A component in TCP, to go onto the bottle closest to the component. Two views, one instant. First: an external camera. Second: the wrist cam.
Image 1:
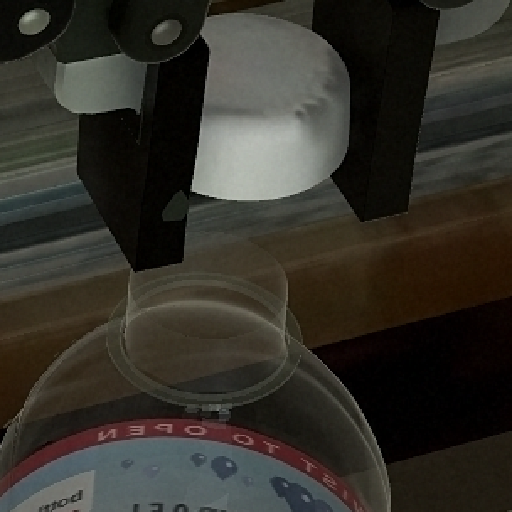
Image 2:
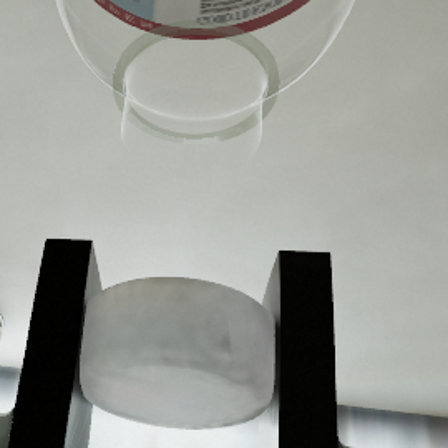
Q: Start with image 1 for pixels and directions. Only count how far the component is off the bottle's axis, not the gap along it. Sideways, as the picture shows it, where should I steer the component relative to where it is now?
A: Further left

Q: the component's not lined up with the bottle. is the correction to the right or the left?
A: to the left

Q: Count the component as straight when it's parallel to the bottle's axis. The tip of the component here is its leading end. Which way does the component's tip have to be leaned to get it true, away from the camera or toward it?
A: Away

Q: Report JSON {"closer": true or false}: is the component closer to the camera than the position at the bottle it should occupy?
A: {"closer": true}
